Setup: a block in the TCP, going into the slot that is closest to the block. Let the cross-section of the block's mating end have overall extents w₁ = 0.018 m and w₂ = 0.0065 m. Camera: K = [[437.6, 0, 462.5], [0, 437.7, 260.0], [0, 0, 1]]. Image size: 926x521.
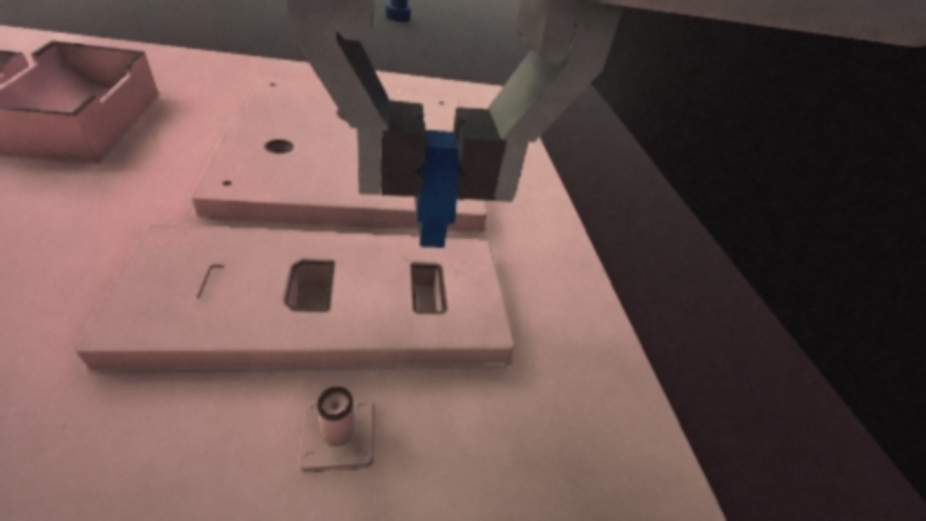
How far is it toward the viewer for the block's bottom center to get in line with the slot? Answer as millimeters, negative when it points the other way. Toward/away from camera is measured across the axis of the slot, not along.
-6.2
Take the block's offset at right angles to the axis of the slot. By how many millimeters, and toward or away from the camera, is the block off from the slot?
6.2 mm toward the camera.
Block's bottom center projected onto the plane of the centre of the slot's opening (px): (418, 299)
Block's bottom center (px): (429, 227)
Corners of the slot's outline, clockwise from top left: (413, 265), (437, 265), (443, 310), (416, 310)
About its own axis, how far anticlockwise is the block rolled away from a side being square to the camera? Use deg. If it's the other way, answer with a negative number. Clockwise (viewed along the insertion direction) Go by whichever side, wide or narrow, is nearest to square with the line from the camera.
+8
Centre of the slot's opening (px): (427, 286)
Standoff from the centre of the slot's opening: 30.2 mm
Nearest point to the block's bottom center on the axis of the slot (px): (439, 215)
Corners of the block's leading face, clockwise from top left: (416, 209), (438, 210), (444, 247), (419, 247)
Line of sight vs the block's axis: 55 deg
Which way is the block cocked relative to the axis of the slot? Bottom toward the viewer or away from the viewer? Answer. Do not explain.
Toward
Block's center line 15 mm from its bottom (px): (434, 178)
